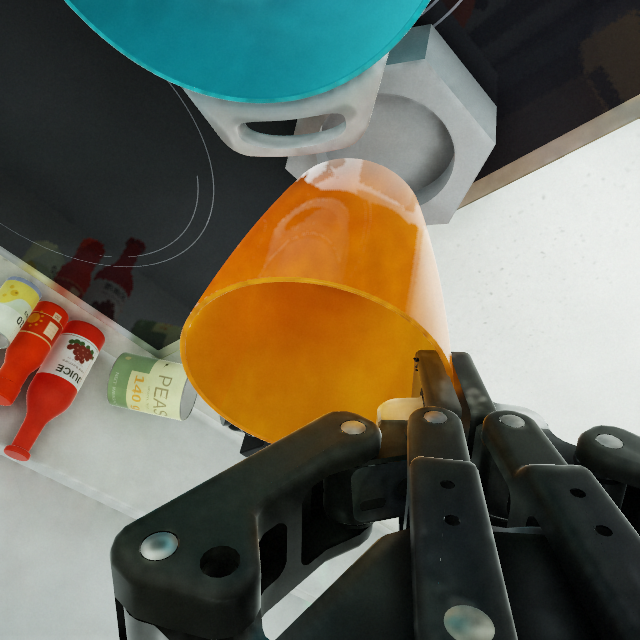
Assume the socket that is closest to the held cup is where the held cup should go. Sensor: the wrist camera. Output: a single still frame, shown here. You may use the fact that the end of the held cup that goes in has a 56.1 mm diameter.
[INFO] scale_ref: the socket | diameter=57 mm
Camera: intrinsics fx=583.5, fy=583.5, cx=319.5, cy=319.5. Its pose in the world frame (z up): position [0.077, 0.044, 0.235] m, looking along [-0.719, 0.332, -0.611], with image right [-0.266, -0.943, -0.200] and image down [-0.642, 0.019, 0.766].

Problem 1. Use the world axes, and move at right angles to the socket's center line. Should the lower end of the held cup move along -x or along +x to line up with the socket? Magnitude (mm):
-x, 1.1 mm
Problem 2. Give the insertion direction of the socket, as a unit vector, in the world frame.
[0.00, 0.00, -1.00]
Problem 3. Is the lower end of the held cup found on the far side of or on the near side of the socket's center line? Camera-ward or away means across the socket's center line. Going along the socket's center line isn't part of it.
Far side
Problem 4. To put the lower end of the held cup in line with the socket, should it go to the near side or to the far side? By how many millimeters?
Near side, 1.4 mm
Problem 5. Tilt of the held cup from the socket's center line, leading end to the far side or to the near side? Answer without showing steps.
Far side
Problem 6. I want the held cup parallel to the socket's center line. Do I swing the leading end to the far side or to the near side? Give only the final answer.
Near side
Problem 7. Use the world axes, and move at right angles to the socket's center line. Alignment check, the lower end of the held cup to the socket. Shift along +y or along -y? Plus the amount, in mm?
-y, 6.2 mm
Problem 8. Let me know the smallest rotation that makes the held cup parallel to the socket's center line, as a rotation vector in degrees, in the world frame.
[-2, -5, 0]
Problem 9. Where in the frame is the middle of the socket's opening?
(383, 158)
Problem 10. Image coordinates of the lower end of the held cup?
(353, 217)
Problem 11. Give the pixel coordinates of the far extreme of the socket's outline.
(370, 210)
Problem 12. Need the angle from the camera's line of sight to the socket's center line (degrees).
36°
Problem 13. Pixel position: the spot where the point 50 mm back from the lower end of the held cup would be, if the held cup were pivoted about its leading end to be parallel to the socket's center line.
(327, 319)
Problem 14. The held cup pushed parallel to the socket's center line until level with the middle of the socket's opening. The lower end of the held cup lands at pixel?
(368, 157)
